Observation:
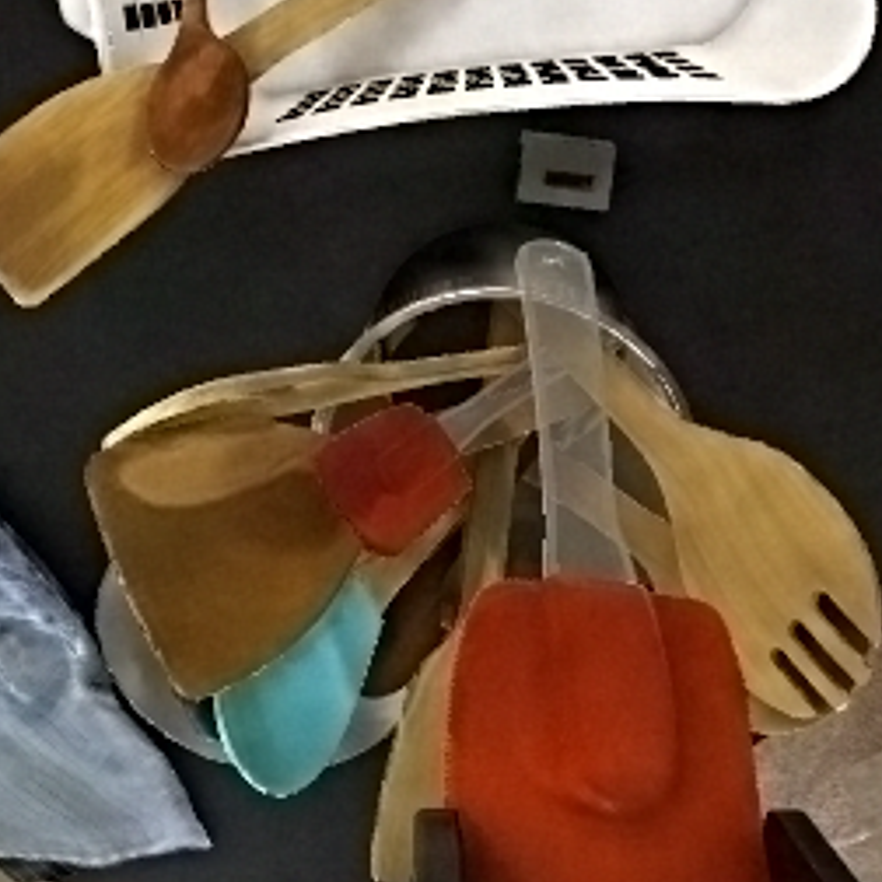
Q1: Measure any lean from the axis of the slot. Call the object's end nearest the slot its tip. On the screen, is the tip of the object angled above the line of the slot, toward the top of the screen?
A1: Yes
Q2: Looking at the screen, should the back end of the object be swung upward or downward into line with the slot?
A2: upward
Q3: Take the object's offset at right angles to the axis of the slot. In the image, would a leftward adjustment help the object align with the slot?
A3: No
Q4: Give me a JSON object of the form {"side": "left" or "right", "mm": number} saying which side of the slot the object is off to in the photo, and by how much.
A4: {"side": "left", "mm": 16}
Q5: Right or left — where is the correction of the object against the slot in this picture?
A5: Right
